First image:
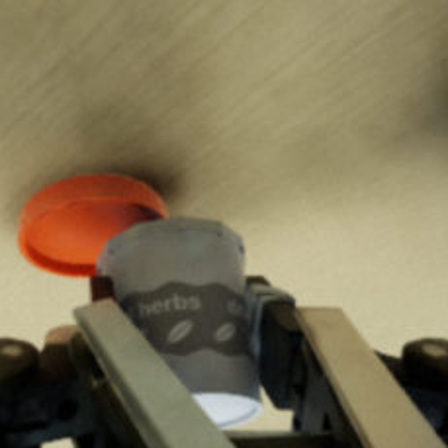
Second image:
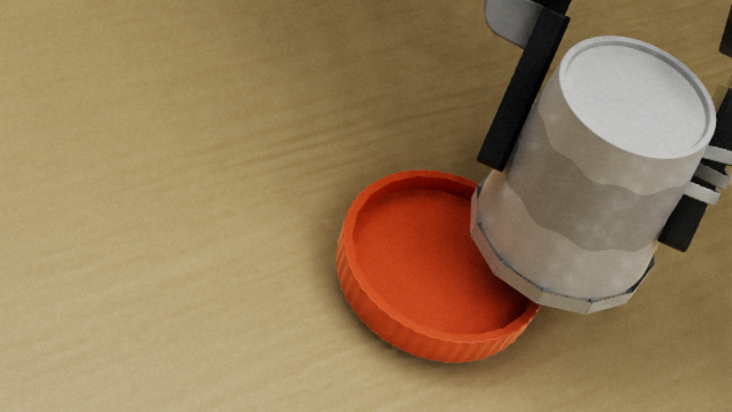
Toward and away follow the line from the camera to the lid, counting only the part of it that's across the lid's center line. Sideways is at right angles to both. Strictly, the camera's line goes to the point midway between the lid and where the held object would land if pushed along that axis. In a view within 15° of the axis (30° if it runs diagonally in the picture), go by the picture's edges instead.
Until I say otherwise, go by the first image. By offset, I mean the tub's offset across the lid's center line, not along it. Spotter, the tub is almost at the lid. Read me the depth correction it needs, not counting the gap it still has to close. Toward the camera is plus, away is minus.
-5.5 mm
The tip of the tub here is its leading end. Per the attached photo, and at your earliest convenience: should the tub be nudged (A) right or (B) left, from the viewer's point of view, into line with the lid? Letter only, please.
B
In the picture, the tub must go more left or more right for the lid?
More left
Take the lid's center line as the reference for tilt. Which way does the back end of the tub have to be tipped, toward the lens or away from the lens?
Away from the lens
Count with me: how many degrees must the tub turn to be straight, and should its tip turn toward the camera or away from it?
2 degrees, toward the camera.
